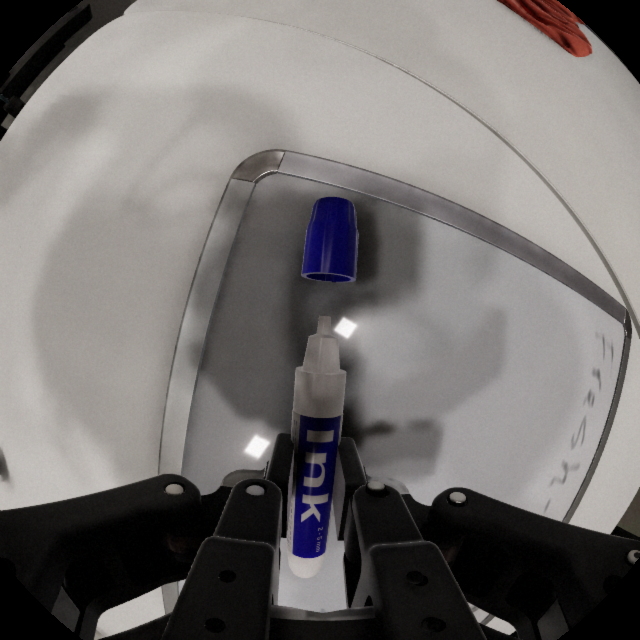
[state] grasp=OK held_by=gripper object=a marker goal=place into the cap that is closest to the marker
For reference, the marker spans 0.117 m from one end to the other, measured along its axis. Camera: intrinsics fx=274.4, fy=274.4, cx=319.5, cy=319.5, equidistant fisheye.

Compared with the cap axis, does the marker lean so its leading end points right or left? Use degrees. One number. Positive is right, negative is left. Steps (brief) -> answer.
Leading end at [325, 316]
50 mm back along its center line: [314, 453]
If it were straight, that would be at [312, 452]
The difference has a component of 1.4 px right
At about 2.73 px/mm, that's 1.4 / 2.73 = 0.5 mm
Its back end leans asin(0.5 / 50) = 1° that way, so its leading end points left
=> -1

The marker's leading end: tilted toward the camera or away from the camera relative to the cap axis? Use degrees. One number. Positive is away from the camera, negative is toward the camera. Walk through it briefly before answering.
If it were straight, the marker would be seen about 89° from end-on
It's seen about 87° from end-on
Its back end leans 89 - 87 = 2° toward the camera, so its leading end points away from the camera
=> 2

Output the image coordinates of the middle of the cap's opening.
[328, 277]

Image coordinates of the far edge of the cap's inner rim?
[328, 281]

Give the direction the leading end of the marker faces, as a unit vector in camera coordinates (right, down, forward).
[0.08, -1.00, 0.03]

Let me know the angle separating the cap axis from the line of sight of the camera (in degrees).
81°

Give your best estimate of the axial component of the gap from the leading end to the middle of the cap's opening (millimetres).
12.9 mm

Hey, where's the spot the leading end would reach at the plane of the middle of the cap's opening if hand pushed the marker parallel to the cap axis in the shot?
[328, 278]
